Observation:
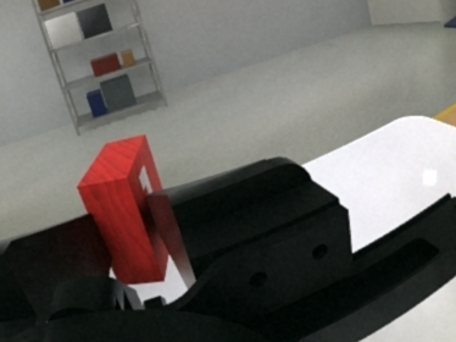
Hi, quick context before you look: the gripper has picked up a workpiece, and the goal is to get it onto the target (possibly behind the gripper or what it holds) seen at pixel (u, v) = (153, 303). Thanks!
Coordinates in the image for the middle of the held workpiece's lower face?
(149, 253)

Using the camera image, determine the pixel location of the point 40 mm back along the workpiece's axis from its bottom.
(120, 175)

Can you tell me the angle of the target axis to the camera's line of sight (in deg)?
44.8 degrees

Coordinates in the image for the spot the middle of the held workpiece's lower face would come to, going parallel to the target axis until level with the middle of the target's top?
(166, 299)

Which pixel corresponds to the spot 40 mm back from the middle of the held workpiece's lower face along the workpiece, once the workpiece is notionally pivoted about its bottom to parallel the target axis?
(121, 176)

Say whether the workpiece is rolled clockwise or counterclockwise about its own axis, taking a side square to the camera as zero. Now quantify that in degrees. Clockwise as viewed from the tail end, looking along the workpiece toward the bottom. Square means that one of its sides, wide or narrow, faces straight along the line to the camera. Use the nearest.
clockwise, 20.8 degrees

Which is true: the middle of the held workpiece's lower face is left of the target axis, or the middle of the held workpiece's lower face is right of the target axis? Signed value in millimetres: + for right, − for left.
6.5

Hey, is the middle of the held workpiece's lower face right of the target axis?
yes

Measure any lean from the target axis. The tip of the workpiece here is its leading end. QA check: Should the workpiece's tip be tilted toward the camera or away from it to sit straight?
The tip should be tilted 1.6° away from the camera.

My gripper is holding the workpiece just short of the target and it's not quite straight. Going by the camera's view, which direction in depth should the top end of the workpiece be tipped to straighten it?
Toward the camera

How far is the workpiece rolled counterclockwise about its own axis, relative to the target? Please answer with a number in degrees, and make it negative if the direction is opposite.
-13.4

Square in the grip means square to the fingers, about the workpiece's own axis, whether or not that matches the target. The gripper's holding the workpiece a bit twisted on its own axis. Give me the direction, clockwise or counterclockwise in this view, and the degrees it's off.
Clockwise, 14.2°

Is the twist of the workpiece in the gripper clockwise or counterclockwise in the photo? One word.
clockwise

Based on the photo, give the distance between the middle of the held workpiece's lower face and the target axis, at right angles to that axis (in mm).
6.5 mm
